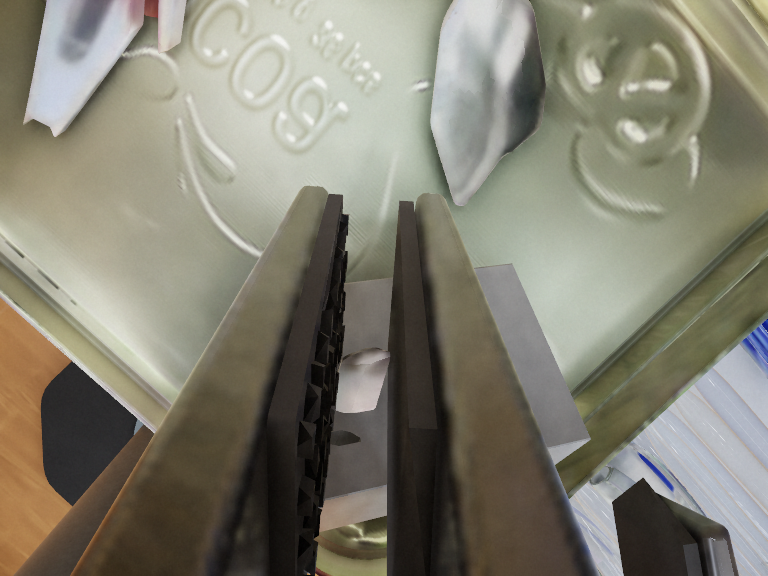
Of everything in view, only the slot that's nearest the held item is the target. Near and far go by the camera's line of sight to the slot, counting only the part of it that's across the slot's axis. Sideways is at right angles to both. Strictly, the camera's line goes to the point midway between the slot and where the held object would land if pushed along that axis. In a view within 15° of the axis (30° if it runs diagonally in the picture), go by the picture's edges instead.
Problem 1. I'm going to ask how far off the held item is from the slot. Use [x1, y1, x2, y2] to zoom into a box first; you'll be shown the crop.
[190, 310, 430, 550]
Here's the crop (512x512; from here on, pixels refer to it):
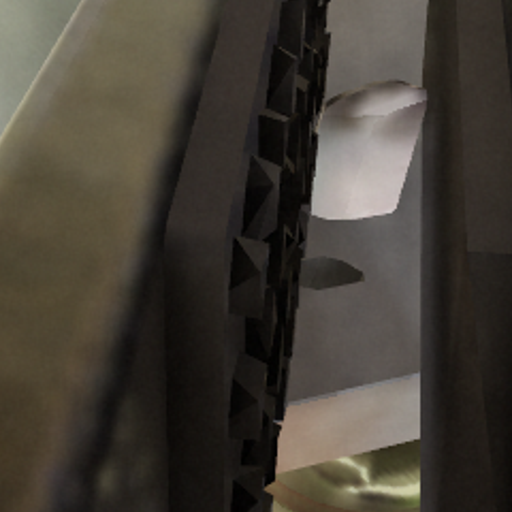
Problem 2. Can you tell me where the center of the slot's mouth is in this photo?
[320, 273]
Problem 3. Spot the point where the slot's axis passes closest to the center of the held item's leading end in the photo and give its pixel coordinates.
[377, 138]
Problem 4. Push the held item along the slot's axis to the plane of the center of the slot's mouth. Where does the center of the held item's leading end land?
[291, 337]
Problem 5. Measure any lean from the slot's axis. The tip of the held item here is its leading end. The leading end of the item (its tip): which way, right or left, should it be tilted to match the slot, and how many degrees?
Left, 3°
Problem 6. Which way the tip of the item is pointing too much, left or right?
It points too much to the right.
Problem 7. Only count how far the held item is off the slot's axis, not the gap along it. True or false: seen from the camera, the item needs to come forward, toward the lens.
False
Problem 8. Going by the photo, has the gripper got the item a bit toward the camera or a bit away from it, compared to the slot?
A bit toward the camera, 6.7 mm.
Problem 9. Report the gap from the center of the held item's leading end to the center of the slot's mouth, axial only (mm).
30.2 mm
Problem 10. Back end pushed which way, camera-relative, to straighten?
Toward the camera.
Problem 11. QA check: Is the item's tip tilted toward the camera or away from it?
The tip is tilted 5° toward the camera.
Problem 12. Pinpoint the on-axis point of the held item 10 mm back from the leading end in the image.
[365, 143]
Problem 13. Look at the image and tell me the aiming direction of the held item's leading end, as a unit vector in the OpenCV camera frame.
[-0.18, 0.62, 0.76]
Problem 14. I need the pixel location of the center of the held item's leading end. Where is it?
[344, 213]
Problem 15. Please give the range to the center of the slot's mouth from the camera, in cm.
12.9 cm
